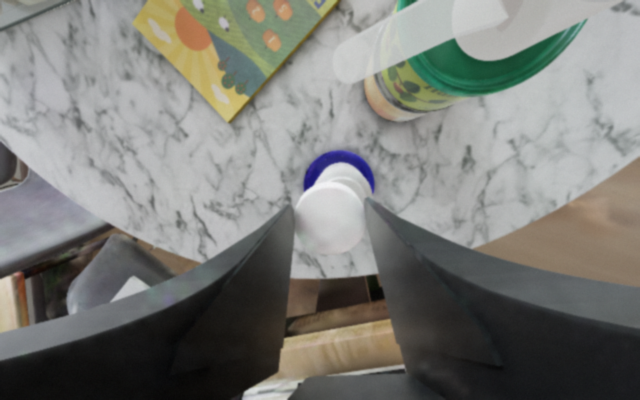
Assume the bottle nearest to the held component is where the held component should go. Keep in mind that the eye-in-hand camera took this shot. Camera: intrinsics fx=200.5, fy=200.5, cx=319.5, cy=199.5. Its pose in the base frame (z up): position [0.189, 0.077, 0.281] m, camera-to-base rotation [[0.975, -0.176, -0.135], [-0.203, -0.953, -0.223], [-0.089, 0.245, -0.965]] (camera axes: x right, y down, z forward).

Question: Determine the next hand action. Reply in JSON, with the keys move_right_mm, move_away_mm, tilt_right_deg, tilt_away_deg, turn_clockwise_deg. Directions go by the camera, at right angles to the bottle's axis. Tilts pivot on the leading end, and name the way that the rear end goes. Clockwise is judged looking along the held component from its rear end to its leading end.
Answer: {"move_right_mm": 8.3, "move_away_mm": -2.6, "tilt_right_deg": -4, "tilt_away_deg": -4, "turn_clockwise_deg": 0}
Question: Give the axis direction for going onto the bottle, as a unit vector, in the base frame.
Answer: [0.00, 0.00, -1.00]
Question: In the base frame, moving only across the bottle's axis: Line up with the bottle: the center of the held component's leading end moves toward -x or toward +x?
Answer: +x
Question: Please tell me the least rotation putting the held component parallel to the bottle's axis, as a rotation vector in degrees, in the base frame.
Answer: [-4, -3, 0]
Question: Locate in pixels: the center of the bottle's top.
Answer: x=341, y=205
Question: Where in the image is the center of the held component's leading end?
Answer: x=329, y=214
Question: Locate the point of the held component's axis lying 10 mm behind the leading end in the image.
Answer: x=330, y=220
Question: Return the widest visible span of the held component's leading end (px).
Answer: 67
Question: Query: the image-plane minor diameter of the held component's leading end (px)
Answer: 62
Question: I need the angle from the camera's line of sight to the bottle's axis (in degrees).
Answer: 15.7
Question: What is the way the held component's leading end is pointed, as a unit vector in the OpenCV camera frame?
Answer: [0.02, -0.31, 0.95]
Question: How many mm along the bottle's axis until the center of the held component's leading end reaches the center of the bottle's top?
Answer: Unclear at this size: probably 8 to 25 mm. A closer look would settle it.
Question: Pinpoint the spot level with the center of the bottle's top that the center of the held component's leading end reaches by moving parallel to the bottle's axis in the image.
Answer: x=330, y=207
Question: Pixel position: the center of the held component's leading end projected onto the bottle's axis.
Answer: x=341, y=211
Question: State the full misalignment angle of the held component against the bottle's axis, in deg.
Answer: 5.2
